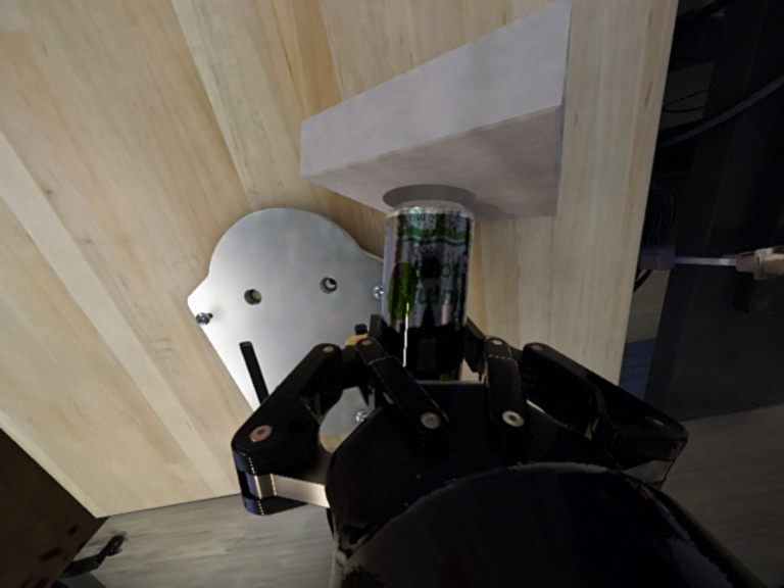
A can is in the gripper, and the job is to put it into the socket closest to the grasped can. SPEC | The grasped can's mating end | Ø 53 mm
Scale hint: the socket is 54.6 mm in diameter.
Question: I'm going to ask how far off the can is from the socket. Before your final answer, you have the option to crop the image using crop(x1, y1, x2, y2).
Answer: crop(280, 170, 590, 480)
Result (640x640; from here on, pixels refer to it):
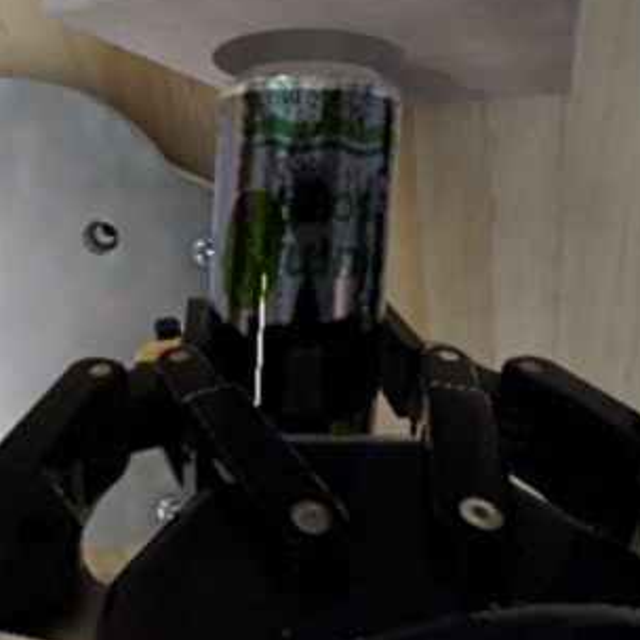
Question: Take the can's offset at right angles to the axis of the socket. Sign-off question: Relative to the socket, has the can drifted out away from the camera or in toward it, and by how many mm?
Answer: Out away from the camera, 4 mm
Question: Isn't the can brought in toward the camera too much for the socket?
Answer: No
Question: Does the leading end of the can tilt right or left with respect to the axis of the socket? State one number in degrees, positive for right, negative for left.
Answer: 0
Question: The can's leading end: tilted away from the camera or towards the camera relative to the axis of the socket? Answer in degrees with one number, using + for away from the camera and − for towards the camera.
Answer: -1
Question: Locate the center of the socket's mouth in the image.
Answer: (307, 63)
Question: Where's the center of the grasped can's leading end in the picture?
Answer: (309, 81)
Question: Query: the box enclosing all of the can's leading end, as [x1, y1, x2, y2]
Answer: [231, 58, 390, 98]
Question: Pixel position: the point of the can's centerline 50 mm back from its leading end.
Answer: (298, 250)
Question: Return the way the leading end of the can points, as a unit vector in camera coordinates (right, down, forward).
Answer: [0.05, -0.99, -0.10]
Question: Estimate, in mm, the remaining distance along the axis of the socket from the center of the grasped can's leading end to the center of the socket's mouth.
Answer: 4 mm
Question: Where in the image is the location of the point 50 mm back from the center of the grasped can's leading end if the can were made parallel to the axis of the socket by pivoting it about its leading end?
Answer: (297, 250)
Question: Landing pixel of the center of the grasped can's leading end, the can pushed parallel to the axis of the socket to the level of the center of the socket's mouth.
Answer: (310, 68)
